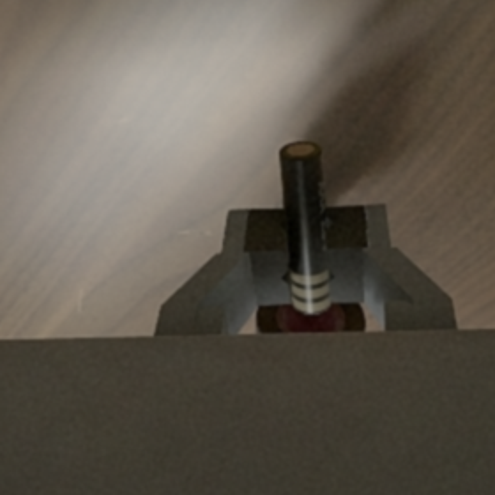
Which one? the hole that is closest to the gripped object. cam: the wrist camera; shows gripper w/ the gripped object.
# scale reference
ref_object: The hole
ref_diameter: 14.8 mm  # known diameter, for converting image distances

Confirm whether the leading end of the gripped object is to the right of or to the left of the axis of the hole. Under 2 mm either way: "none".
none
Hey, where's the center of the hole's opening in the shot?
(310, 316)
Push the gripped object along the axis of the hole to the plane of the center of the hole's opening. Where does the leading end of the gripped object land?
(311, 327)
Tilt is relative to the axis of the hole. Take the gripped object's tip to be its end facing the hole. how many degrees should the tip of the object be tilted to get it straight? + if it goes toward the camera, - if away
-10°
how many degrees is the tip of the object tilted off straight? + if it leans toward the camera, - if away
+10°
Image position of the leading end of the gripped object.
(312, 306)
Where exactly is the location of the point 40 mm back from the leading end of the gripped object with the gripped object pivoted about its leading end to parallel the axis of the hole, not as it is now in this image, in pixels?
(321, 182)
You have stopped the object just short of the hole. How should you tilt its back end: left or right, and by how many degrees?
Right, 7°
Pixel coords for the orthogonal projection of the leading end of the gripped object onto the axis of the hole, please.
(312, 295)
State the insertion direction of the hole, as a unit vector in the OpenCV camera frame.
[-0.01, 0.82, 0.57]
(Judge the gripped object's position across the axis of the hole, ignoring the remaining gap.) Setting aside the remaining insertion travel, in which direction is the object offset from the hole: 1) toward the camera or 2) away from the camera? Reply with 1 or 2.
1
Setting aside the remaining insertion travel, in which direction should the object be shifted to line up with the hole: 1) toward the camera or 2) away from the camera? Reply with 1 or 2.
2
